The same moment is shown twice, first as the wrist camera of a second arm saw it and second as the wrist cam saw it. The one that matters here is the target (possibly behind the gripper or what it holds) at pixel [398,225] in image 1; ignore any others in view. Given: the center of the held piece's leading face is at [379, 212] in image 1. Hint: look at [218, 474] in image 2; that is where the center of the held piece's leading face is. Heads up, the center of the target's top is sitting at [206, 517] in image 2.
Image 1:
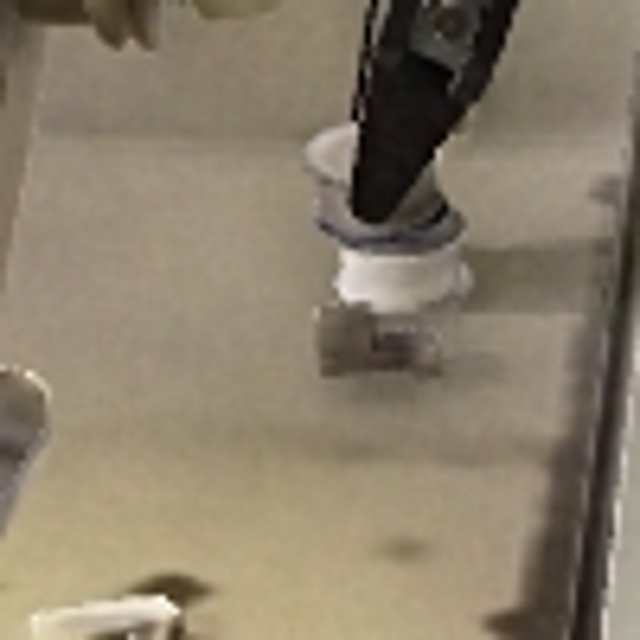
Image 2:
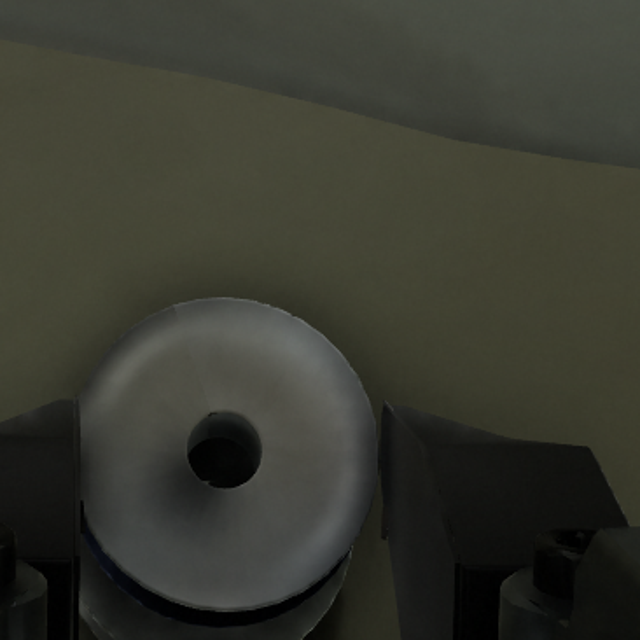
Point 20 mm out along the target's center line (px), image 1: [387, 110]
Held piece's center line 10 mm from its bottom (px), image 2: [224, 451]
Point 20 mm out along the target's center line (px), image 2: [223, 481]
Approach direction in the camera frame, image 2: [-0.03, 0.39, 0.92]
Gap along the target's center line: 2 mm
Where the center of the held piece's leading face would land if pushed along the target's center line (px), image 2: [217, 478]
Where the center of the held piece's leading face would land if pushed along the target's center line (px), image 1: [380, 223]
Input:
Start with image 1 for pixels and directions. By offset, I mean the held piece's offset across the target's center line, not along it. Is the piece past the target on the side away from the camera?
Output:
Yes
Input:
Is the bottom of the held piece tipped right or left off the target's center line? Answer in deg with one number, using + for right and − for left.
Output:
2
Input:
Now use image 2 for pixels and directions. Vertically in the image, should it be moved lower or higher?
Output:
Lower
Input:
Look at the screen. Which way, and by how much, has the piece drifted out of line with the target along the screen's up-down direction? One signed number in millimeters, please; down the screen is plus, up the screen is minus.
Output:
-3 mm
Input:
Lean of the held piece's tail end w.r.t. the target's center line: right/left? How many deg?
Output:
1 degree left
